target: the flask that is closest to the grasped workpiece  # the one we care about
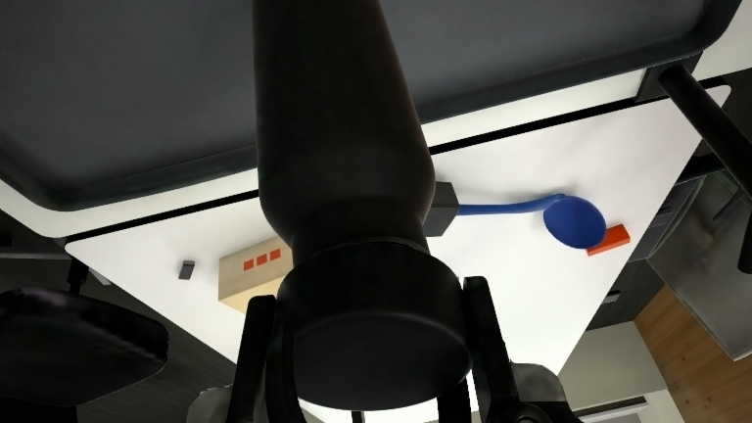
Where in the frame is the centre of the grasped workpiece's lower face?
[370, 302]
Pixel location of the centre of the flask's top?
[364, 275]
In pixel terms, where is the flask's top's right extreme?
[432, 262]
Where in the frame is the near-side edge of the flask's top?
[357, 238]
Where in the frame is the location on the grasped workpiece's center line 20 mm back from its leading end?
[372, 359]
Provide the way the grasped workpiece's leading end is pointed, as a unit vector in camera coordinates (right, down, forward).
[-0.04, -0.70, 0.71]
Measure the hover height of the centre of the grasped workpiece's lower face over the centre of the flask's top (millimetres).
18.0
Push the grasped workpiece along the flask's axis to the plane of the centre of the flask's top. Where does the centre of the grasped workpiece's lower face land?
[361, 255]
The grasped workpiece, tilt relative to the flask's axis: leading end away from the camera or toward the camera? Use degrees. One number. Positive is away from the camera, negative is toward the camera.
10.4
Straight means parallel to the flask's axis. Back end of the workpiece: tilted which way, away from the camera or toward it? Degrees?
Toward the camera, 10.4°
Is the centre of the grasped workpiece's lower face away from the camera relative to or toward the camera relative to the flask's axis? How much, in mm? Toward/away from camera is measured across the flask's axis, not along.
15.1 mm toward
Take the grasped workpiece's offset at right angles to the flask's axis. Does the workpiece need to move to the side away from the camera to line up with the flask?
Yes
